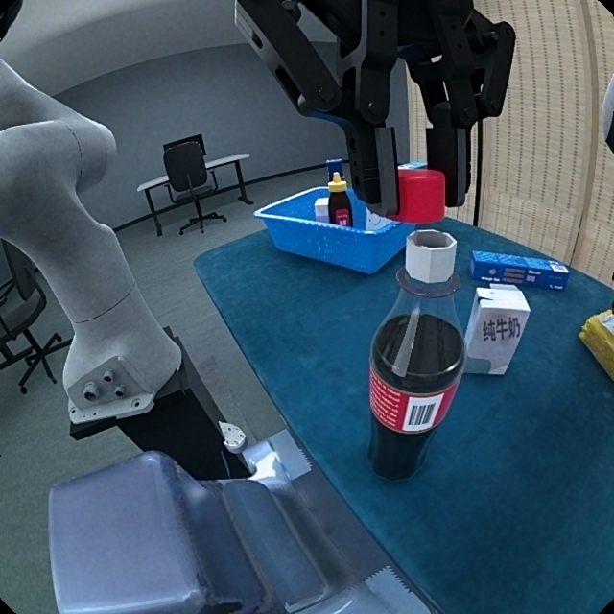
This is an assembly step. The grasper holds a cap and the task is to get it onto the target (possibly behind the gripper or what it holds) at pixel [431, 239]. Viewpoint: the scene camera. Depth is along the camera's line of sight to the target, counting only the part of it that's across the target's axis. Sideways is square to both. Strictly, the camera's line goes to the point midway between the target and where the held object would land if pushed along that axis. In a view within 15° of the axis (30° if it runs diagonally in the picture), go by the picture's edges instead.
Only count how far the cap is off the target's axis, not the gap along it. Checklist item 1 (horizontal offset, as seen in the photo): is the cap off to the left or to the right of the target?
Left
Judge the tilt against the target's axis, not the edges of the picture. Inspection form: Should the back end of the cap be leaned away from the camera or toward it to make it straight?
The back end should be leaned 2° toward the camera.
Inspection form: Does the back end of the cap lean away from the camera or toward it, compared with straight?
The back end leans 2° away from the camera.
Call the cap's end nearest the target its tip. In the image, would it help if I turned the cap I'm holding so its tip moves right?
No
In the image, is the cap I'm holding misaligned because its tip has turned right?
Yes
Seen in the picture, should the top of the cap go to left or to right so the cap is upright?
right
